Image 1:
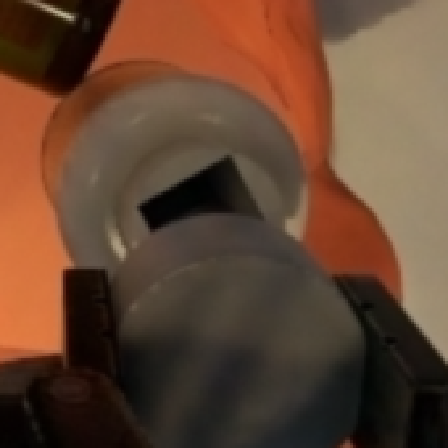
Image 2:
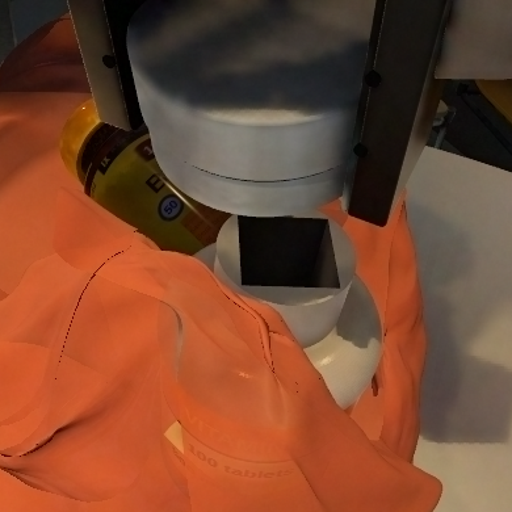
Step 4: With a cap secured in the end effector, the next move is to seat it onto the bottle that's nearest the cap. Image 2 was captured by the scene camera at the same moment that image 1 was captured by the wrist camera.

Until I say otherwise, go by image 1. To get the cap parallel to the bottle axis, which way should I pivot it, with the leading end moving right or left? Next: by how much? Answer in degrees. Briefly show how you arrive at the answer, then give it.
Leading end at [216, 321]
10 mm back along its center line: [227, 351]
If it were straight, that would be at [231, 341]
The difference has a component of 4.3 px left
At about 6.35 px/mm, that's 4.3 / 6.35 = 0.7 mm
Its back end leans asin(0.7 / 10) = 4° that way, so its leading end points right
Answer: 4° left

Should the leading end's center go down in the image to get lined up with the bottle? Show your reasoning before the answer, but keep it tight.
Leading end at [216, 321], bottle at [208, 226]
Gap along the axis ≈ 33.9 mm
Pushed straight on, it lands at [177, 268]
Its miss has a component of 42.5 px down in the image
Scale that way ≈ 4.93 px/mm
Offset = 42.5 / 4.93 = 8.6 mm
Answer: No

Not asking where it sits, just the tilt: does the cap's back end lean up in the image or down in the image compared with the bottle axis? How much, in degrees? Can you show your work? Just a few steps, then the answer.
Leading end at [216, 321]
10 mm back along its center line: [227, 351]
If it were straight, that would be at [231, 341]
The difference has a component of 9.8 px down in the image
At about 6.22 px/mm, that's 9.8 / 6.22 = 1.6 mm
Its back end leans asin(1.6 / 10) = 9° that way, so its leading end points up in the image
Answer: 9° down
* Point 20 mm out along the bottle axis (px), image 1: [233, 250]
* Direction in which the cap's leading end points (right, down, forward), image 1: [0.03, -0.26, 0.97]
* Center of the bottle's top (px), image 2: [287, 249]
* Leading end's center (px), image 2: [265, 129]
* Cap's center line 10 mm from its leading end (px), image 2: [265, 78]
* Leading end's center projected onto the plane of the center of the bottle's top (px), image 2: [245, 264]

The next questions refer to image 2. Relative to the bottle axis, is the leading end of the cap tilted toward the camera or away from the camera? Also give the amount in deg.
8° away

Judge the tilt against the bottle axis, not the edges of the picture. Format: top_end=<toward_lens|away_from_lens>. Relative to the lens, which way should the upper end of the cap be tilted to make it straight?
top_end=away_from_lens

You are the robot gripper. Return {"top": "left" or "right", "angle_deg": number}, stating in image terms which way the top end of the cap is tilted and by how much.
{"top": "left", "angle_deg": 6}
